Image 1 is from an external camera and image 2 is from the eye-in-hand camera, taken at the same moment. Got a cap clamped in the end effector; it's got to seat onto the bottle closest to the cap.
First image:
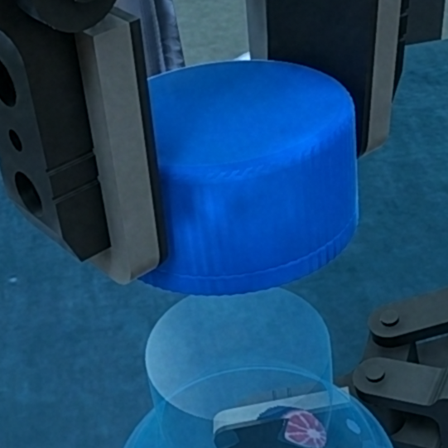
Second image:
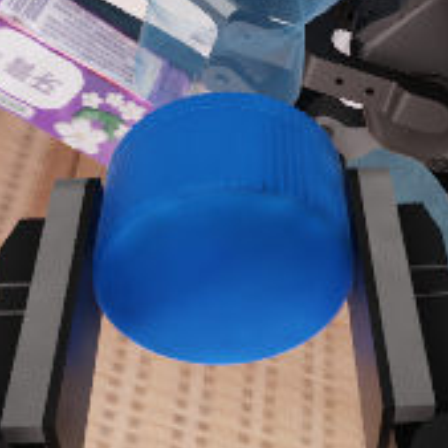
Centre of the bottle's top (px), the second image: [217, 79]
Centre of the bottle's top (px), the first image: [237, 346]
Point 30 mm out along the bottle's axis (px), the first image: [222, 219]
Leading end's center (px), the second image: [225, 181]
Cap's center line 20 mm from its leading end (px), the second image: [224, 285]
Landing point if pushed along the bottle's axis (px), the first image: [243, 326]
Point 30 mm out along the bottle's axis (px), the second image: [197, 219]
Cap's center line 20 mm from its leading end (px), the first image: [218, 109]

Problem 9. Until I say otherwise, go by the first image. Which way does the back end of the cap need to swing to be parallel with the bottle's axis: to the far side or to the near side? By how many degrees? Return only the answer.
Near side, 10°

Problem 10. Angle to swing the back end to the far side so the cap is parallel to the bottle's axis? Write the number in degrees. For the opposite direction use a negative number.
-10
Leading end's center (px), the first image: [233, 224]
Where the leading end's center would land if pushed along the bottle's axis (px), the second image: [238, 70]

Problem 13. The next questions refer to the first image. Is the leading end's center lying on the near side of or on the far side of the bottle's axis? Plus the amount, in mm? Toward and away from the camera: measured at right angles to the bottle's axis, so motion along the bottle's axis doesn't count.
Far side, 4.9 mm

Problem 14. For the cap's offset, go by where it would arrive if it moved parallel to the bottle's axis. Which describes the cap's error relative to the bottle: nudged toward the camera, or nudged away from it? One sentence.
It's nudged away from the camera.
